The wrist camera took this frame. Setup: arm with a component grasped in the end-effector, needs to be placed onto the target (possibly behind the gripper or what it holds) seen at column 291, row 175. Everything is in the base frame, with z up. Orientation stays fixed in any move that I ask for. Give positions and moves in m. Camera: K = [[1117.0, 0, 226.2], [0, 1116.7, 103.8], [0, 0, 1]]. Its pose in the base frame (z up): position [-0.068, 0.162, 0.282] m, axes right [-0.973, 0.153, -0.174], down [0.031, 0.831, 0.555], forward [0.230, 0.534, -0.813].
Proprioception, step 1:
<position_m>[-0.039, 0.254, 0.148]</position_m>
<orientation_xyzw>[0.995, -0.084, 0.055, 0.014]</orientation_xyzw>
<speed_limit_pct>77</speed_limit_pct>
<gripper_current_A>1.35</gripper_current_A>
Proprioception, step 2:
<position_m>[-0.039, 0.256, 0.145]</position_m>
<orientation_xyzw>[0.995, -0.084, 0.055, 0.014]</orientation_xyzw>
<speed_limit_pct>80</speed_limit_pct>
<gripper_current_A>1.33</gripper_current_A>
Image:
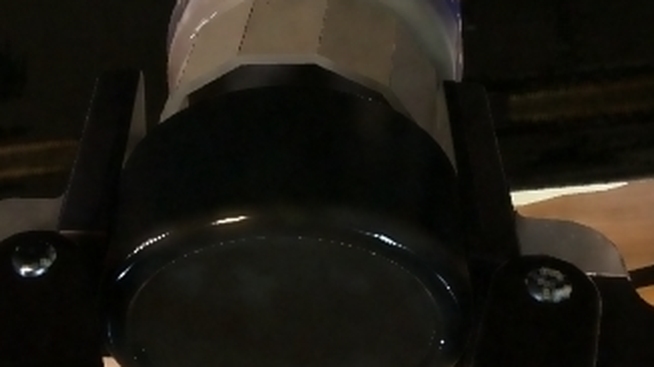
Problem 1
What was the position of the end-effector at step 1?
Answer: [-0.039, 0.254, 0.148]
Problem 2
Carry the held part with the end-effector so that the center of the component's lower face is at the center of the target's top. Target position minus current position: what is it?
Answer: [0.001, -0.001, -0.005]
